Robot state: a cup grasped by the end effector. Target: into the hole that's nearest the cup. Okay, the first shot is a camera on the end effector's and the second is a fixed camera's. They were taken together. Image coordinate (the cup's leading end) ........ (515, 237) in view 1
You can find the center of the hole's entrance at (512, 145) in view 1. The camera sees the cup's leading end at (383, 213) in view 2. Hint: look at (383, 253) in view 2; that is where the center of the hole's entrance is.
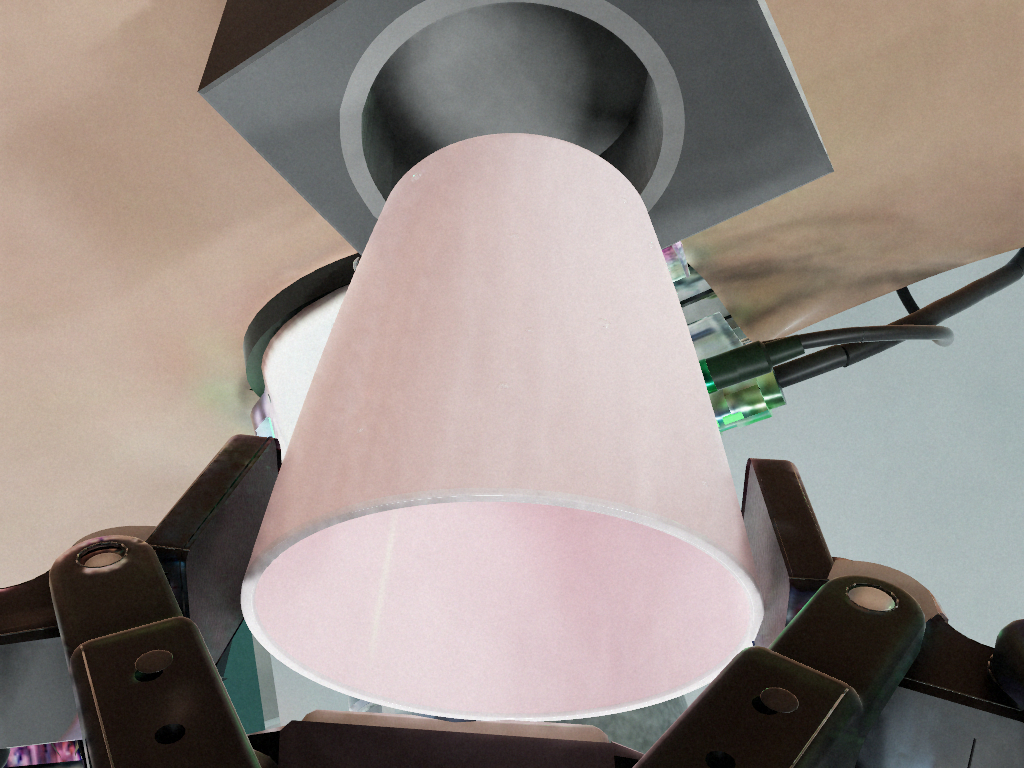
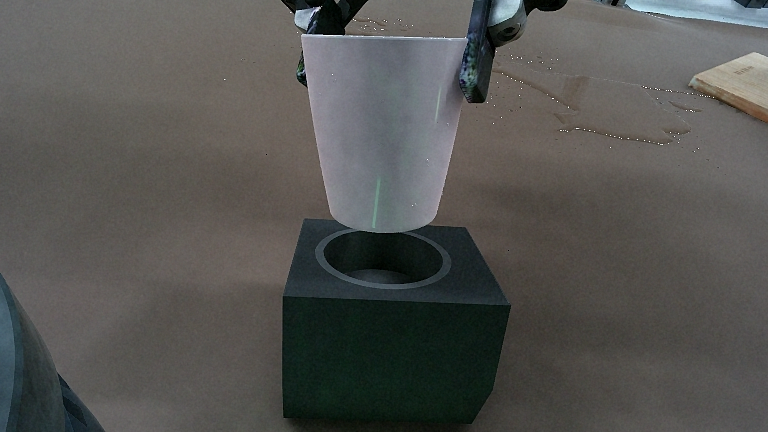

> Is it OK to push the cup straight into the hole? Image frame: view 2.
Not yet. Tilt the cup's rear end 4° to the right, pivoting on its leading end. Move the cup 2.0 mm to the right and 4.0 mm further from the camera. Then guide it straight in.
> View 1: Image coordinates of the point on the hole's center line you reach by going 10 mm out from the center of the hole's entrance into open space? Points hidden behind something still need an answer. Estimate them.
(513, 174)
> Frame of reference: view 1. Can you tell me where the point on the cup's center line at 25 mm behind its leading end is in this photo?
(512, 330)
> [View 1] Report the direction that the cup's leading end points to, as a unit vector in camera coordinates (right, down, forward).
[0.03, -0.78, 0.62]
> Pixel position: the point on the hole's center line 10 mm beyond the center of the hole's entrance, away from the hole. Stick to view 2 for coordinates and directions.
(384, 237)
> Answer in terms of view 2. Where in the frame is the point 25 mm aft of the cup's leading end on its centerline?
(384, 166)
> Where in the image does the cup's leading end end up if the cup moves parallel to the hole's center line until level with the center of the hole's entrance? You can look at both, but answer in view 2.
(379, 256)
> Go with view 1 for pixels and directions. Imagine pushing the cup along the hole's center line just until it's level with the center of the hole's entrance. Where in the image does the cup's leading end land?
(512, 162)
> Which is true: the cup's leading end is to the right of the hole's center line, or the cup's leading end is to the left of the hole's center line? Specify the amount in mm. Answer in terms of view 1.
0.2 mm left
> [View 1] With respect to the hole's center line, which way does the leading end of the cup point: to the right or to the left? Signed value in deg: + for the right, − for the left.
3
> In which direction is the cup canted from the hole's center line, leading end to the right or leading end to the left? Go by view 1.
Right
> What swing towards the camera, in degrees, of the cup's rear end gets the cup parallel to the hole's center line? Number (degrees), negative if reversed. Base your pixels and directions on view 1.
2
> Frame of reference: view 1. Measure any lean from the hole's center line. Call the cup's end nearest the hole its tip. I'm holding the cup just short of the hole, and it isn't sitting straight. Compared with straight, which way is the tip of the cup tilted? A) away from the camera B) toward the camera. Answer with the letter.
B
